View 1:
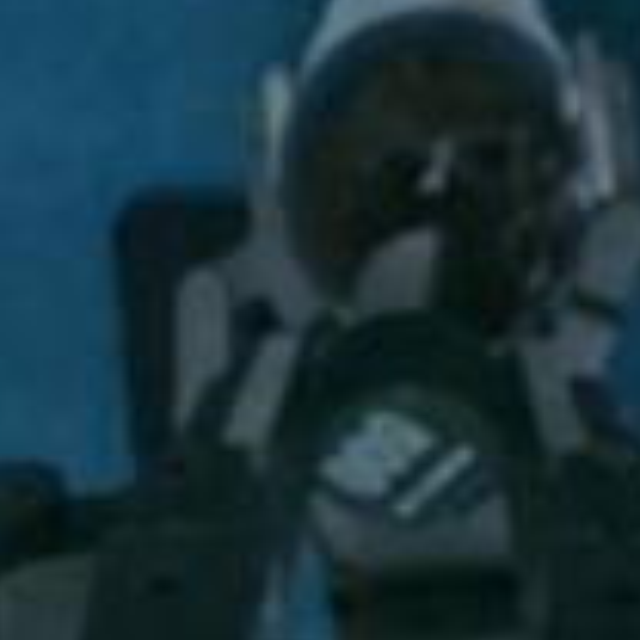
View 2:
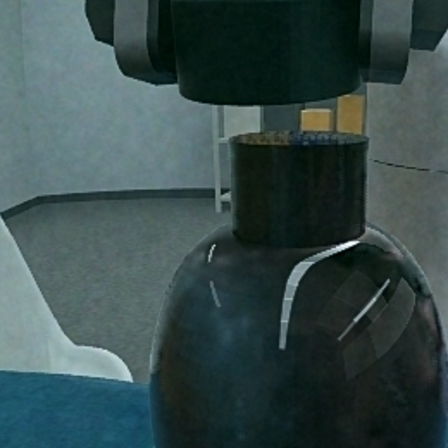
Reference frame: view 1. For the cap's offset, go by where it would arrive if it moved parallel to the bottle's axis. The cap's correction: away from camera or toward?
Toward the camera.
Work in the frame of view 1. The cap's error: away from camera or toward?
Away from the camera.
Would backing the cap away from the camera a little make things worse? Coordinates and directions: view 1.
Yes
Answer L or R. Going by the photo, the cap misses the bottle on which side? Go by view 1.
L
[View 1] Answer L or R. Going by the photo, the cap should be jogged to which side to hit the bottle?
R
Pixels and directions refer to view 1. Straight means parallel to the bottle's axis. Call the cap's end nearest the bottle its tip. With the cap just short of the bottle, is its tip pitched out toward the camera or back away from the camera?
Out toward the camera
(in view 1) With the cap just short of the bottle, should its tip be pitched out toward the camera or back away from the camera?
Back away from the camera
